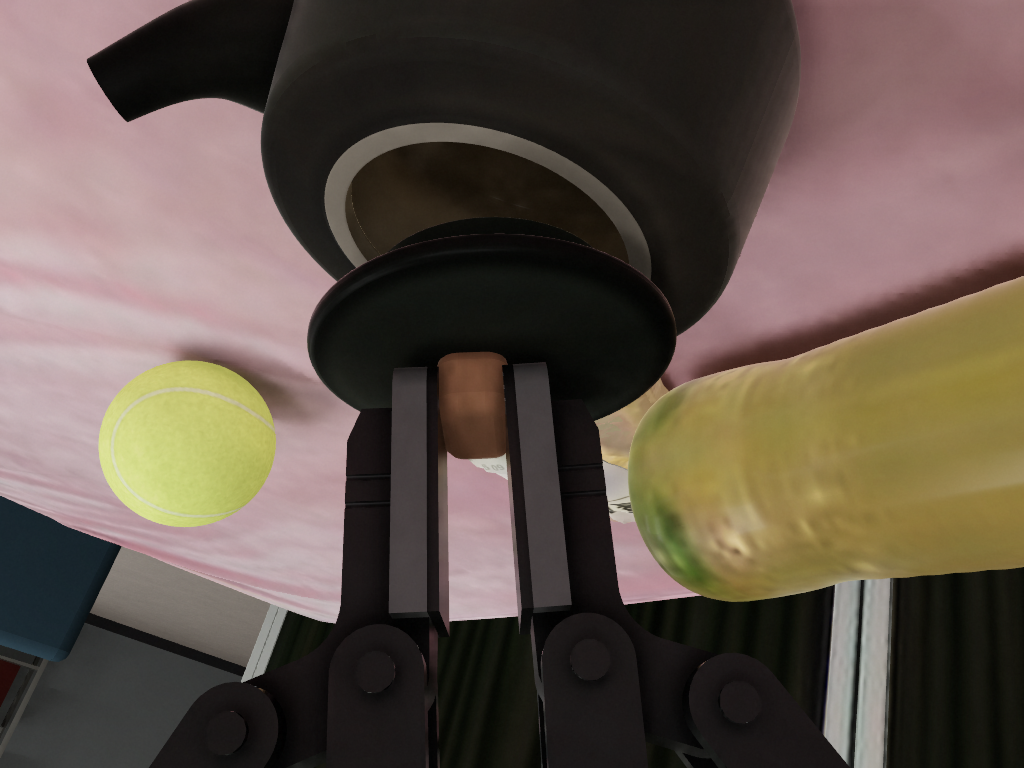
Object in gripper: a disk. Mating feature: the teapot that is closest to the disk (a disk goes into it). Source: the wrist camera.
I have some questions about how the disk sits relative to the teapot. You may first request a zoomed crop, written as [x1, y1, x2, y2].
[160, 0, 710, 550]
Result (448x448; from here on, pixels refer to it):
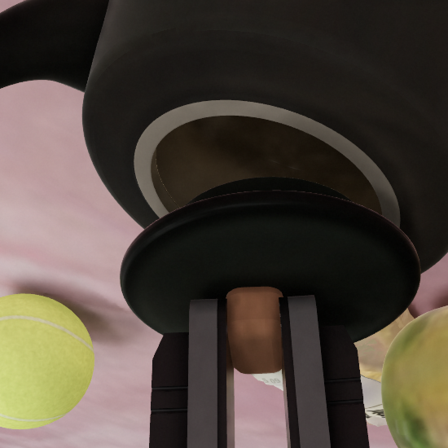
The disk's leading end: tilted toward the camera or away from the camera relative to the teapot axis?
away
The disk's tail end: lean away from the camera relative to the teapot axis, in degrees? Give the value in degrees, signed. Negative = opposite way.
-3
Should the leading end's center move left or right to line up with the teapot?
left
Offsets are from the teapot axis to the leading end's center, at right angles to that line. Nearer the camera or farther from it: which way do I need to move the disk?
Nearer the camera.
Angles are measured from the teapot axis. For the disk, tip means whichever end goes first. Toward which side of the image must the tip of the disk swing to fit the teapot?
Right
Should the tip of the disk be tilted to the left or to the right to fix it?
The tip should be tilted to the right.
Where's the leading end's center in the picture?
x=270, y=240
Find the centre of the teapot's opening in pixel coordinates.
x=264, y=204
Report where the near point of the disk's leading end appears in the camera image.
x=290, y=176
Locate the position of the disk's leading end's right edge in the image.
x=364, y=250
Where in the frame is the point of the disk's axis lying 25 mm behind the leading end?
x=272, y=346
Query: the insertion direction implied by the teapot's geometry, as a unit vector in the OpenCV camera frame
[0.24, -0.85, 0.47]
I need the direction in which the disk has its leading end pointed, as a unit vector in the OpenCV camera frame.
[-0.03, -0.87, 0.49]
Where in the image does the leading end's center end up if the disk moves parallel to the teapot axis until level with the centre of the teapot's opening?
x=278, y=214
